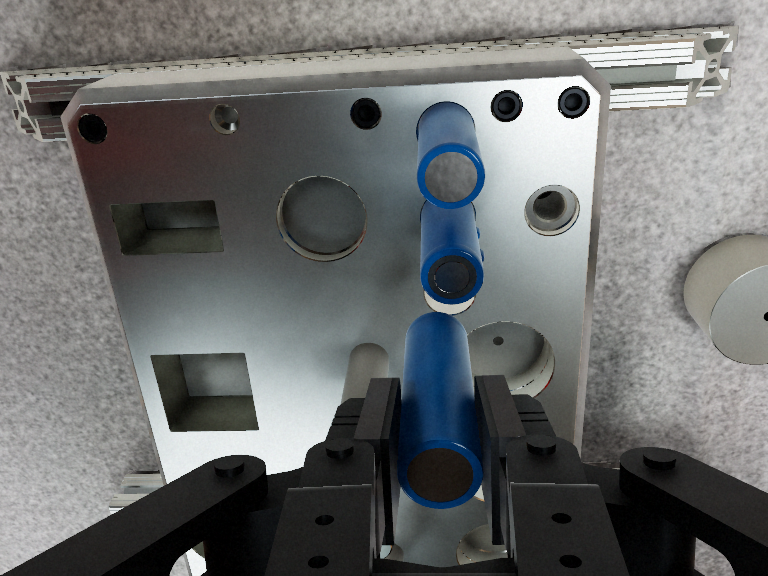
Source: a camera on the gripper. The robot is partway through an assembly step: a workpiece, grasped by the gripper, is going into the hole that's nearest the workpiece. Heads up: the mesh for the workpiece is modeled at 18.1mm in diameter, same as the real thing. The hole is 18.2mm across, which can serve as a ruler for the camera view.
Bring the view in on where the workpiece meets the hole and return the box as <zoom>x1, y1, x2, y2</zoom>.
<zoom>250, 100, 640, 490</zoom>
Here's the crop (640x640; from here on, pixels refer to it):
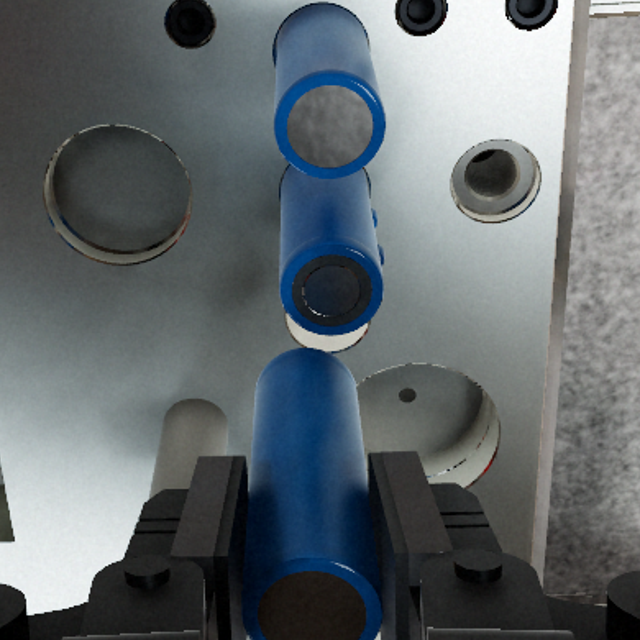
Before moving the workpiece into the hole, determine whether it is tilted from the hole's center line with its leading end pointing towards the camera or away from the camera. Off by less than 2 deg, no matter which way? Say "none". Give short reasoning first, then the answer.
Leading end at (305, 391)
50 mm back along its center line: (310, 554)
If it were straight, that would be at (312, 576)
The difference has a component of 22.3 px towards the camera
At about 5.67 px/mm, that's 22.3 / 5.67 = 3.9 mm
Its tail end leans asin(3.9 / 50) = 4° that way, so its leading end points away from the camera
Answer: Away
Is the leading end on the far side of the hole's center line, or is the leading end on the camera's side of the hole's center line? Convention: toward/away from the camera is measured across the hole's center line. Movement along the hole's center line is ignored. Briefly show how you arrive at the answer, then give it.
Leading end at (305, 391), hole at (328, 316)
Gap along the axis ≈ 49.1 mm
Pushed straight in, it lands at (301, 275)
Its miss has a component of 42.2 px towards the camera
Scale that way ≈ 4.05 px/mm
Offset = 42.2 / 4.05 = 10.4 mm
Answer: Camera's side
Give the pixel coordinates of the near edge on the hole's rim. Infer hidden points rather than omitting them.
(326, 278)
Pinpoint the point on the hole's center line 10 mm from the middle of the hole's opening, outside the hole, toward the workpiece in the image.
(329, 337)
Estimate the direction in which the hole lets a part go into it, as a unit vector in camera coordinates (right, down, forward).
[0.05, -0.45, 0.89]
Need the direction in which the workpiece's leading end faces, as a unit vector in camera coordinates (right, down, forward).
[0.06, -0.38, 0.92]
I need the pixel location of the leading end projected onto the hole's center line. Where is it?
(337, 438)
